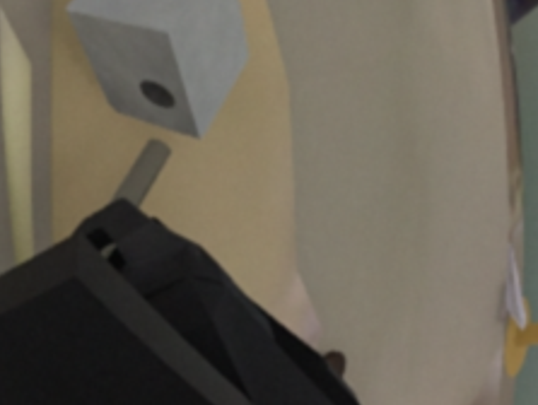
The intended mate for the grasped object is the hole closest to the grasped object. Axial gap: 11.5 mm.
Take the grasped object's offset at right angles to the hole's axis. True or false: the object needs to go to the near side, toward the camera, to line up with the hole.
True

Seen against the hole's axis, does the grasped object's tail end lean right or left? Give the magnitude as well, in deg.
0.7° right
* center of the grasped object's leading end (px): (159, 146)
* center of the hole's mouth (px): (157, 94)
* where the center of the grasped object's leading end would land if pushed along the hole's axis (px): (177, 118)
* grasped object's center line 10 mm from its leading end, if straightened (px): (143, 172)
